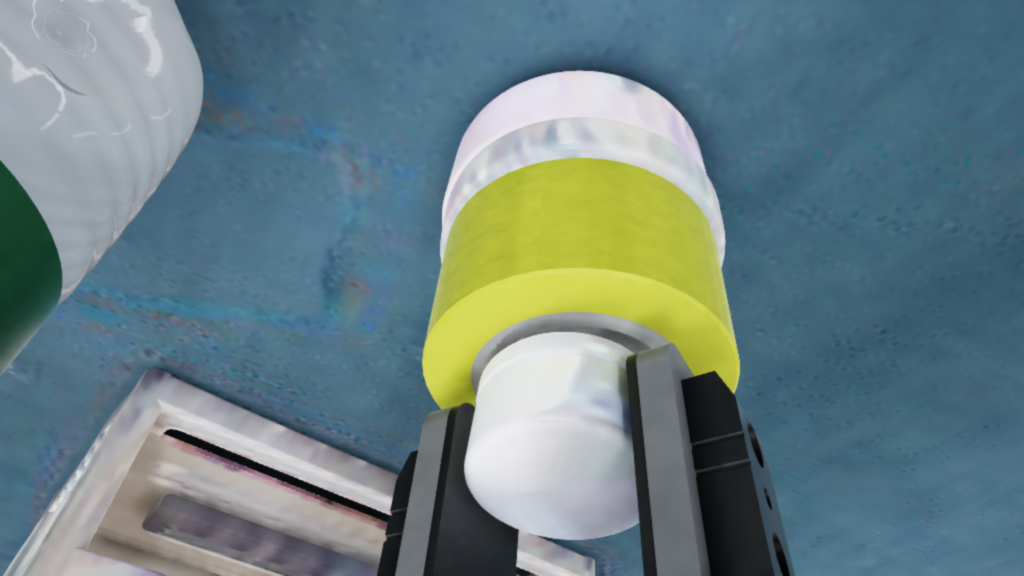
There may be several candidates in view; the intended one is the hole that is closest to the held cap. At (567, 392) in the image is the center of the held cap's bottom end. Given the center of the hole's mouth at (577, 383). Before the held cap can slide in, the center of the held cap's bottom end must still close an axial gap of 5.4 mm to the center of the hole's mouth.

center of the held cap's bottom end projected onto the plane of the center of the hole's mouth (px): (568, 368)
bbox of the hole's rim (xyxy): [490, 325, 667, 431]
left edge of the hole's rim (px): (489, 380)
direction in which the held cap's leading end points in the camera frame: [0.10, -0.64, 0.76]
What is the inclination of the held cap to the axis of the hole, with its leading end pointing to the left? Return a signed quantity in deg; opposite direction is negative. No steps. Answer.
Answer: -1.4
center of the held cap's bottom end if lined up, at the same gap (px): (577, 408)
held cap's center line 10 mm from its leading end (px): (565, 440)
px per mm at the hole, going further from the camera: 3.4
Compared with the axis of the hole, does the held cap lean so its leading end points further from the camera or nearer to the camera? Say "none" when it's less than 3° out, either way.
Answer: further
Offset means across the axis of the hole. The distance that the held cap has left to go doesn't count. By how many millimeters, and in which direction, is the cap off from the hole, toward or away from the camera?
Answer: 4 mm toward the camera
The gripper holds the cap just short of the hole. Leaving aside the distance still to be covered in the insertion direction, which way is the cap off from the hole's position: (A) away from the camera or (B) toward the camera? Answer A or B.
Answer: B
